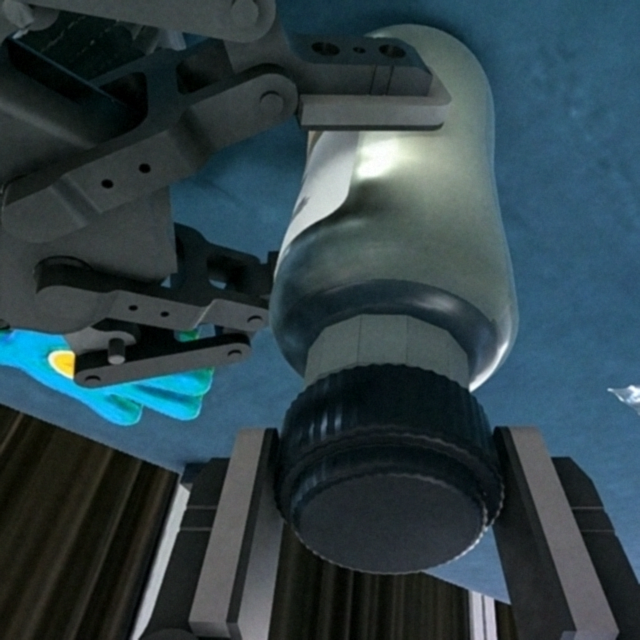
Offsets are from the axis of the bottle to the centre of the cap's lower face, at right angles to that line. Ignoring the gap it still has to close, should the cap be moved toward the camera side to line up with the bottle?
No

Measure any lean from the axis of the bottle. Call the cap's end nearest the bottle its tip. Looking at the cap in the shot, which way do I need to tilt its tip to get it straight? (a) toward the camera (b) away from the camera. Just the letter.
a

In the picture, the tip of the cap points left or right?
left

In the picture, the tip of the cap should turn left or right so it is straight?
right

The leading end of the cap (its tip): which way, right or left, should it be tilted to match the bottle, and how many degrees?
Right, 5°
